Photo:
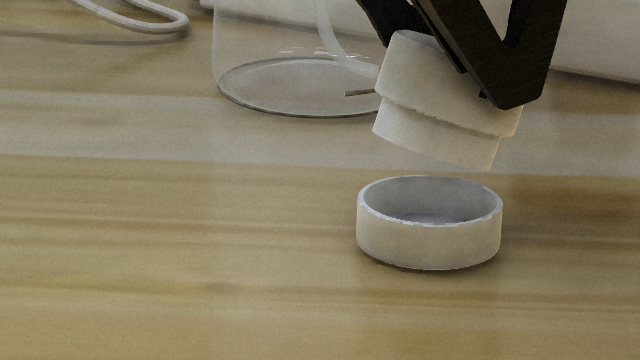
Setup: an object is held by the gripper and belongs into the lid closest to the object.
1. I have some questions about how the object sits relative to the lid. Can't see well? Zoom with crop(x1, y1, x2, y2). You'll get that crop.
crop(310, 30, 520, 240)
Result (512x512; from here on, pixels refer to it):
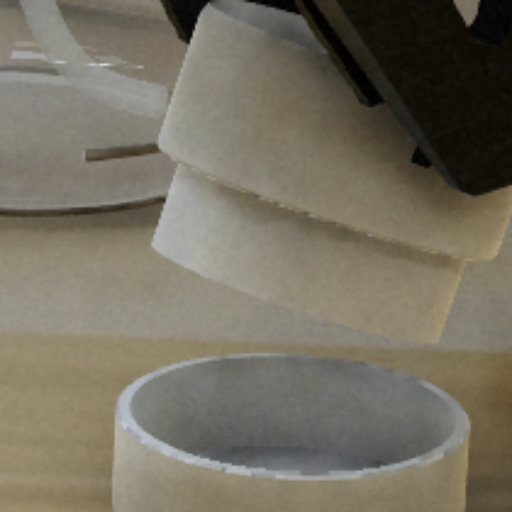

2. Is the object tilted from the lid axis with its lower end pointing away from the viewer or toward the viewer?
toward

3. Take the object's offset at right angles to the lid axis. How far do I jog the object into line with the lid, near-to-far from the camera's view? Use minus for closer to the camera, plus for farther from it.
-6 mm

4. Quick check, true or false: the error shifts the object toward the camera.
False

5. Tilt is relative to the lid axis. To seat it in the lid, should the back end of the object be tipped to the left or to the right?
left
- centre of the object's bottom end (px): x=294, y=291
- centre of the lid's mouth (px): x=292, y=412
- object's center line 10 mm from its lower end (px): x=328, y=192
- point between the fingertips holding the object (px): x=388, y=106
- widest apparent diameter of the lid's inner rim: 323 px
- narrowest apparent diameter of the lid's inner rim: 114 px
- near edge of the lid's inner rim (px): x=289, y=471
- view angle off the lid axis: 69°
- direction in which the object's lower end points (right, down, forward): [-0.31, 0.94, 0.14]
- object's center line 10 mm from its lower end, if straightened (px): x=300, y=192
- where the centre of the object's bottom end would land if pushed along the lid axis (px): x=289, y=391
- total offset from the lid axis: 6 mm
